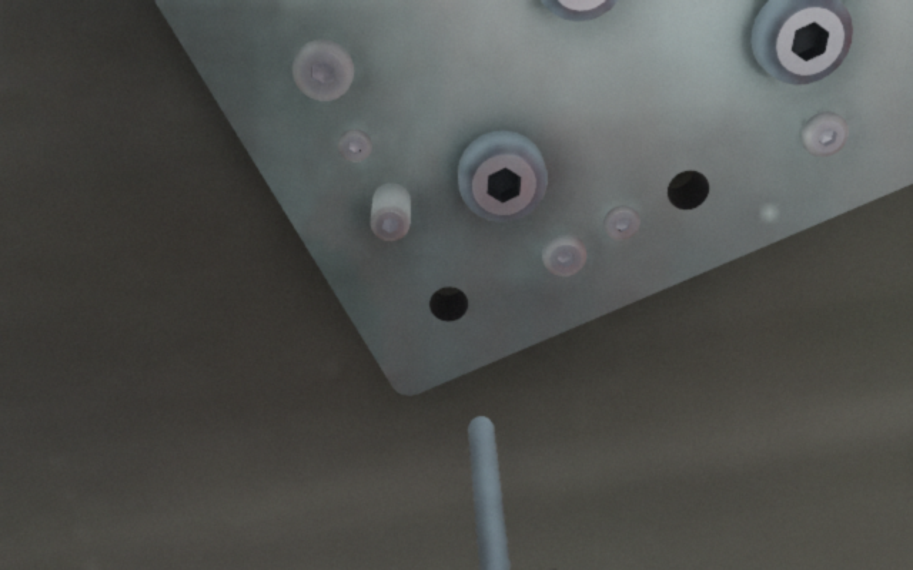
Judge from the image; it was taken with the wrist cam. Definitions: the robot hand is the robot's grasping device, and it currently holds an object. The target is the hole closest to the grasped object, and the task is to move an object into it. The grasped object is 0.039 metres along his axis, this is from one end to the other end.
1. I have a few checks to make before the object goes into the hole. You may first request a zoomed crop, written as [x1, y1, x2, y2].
[230, 100, 700, 570]
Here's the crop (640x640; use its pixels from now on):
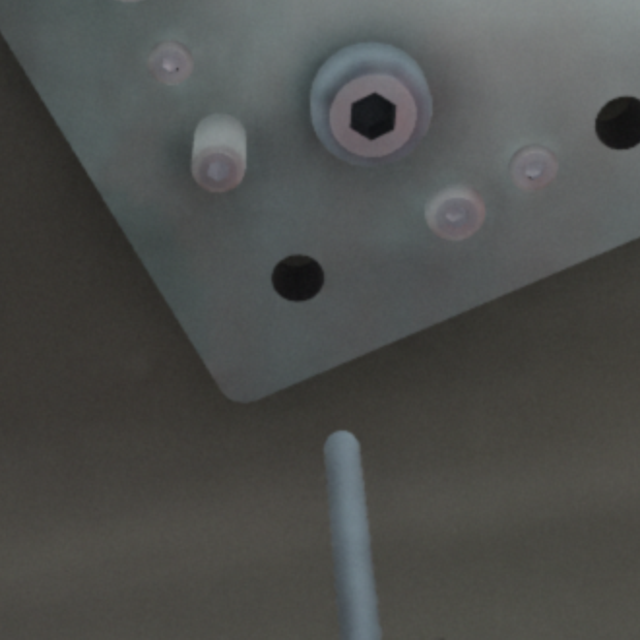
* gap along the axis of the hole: 30.3 mm
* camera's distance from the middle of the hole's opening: 15.6 cm
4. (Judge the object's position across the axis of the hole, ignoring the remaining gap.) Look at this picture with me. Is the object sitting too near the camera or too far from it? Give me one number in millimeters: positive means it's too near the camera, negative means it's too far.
-2.2 mm
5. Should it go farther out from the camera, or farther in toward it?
Farther in toward the camera, 2.2 mm.
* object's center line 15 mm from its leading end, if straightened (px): x=350, y=543
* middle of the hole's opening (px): x=297, y=278
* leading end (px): x=341, y=443
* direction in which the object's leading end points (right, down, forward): [-0.04, -0.46, 0.89]
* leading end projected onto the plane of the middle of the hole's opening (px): x=326, y=293
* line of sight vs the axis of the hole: 27 degrees
